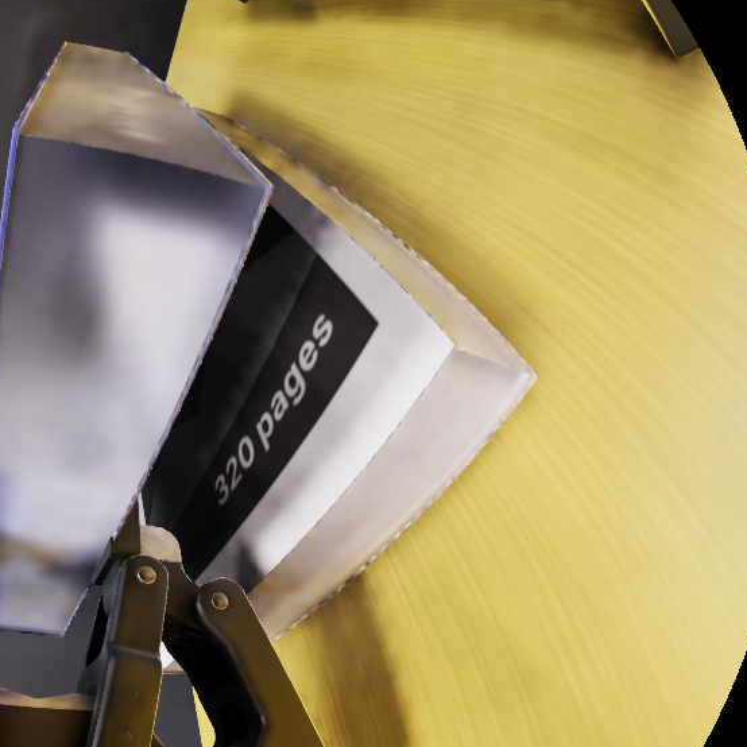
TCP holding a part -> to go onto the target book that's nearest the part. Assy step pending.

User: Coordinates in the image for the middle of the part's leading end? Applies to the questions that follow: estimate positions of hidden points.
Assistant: [106, 269]
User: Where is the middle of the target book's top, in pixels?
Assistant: [174, 318]
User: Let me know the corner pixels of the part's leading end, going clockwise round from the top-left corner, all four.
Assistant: [126, 51], [275, 186], [63, 637], [73, 286]
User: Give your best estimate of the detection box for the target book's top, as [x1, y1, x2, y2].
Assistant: [104, 96, 456, 675]
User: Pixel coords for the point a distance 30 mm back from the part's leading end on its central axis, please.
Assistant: [34, 257]
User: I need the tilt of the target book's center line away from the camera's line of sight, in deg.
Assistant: 70°
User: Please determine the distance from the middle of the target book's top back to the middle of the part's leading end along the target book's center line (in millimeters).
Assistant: 37.4 mm
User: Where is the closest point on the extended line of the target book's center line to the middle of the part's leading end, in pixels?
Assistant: [95, 304]
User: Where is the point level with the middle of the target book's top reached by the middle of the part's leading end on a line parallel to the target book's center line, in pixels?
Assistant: [189, 286]
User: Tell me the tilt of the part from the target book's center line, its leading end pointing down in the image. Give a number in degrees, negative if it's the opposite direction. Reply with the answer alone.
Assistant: 0
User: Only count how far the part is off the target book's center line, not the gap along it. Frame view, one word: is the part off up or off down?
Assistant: up
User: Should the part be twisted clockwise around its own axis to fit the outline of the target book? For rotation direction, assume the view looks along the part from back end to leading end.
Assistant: no
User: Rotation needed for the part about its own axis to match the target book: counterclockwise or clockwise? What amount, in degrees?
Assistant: counterclockwise, 2°
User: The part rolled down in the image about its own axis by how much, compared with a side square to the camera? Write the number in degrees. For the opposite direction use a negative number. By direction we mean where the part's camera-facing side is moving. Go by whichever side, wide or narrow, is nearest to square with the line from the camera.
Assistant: 28
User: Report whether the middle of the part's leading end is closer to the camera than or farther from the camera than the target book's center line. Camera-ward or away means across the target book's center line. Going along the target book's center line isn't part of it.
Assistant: closer
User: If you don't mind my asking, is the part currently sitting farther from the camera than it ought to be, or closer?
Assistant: closer
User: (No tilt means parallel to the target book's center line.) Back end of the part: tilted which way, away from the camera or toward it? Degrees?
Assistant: Away from the camera, 3°
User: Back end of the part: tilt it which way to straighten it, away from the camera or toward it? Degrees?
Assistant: Toward the camera, 3°
